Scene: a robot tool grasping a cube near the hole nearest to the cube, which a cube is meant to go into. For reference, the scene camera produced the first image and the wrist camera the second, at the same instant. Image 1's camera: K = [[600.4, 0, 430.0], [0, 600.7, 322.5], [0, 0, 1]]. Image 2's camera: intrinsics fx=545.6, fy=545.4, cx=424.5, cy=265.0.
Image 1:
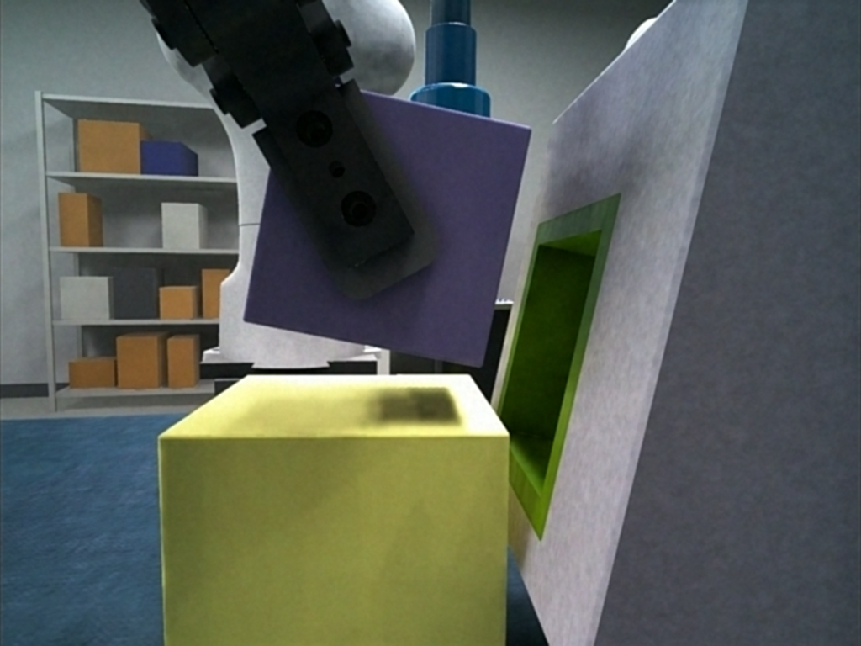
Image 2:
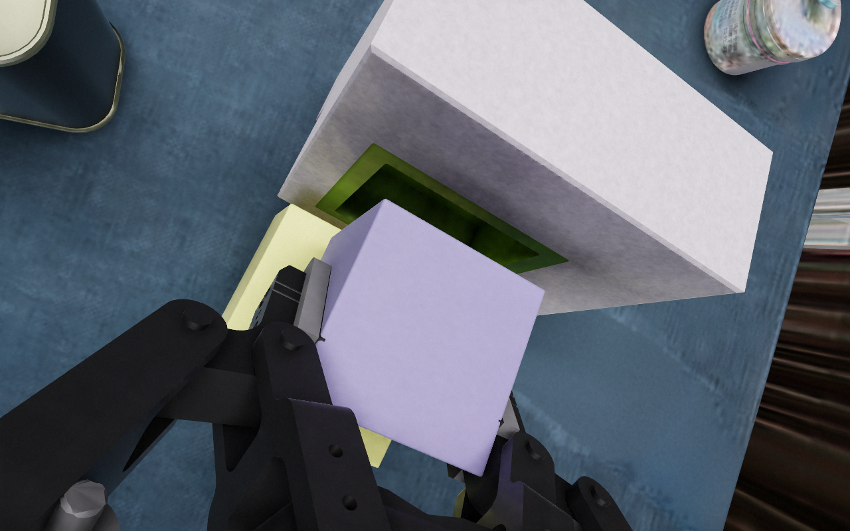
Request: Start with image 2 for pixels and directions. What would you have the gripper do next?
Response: Move the cube 3.9 mm to the left and 20.2 mm further from the camera. Then push it straight in.
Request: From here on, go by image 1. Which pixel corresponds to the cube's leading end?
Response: (490, 253)
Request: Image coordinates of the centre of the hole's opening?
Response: (539, 349)
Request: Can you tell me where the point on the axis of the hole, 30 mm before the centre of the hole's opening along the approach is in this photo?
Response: (419, 324)
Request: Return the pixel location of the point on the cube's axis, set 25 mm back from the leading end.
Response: (389, 232)
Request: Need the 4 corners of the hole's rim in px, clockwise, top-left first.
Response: (538, 244), (602, 229), (540, 498), (497, 429)
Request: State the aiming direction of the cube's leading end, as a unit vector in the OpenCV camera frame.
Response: [0.98, 0.19, 0.06]
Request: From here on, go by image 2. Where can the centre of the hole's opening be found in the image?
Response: (428, 230)
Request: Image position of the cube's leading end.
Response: (429, 260)
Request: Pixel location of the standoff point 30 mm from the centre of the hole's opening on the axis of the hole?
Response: (394, 311)
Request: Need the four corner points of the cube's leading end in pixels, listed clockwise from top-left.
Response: (331, 236), (385, 197), (546, 290), (459, 304)
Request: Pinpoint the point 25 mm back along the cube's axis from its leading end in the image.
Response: (396, 339)
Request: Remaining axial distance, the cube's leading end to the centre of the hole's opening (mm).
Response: 16.6 mm
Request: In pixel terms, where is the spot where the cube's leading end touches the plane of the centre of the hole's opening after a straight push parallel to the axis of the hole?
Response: (448, 212)
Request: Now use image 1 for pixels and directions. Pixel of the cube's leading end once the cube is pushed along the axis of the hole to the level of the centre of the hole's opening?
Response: (555, 267)
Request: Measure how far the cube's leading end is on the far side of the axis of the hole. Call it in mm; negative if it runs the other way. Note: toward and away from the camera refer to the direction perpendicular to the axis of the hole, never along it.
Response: +2.6
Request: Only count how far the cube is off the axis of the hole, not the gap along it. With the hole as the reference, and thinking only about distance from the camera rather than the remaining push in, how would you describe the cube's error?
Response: Further from the camera than the target
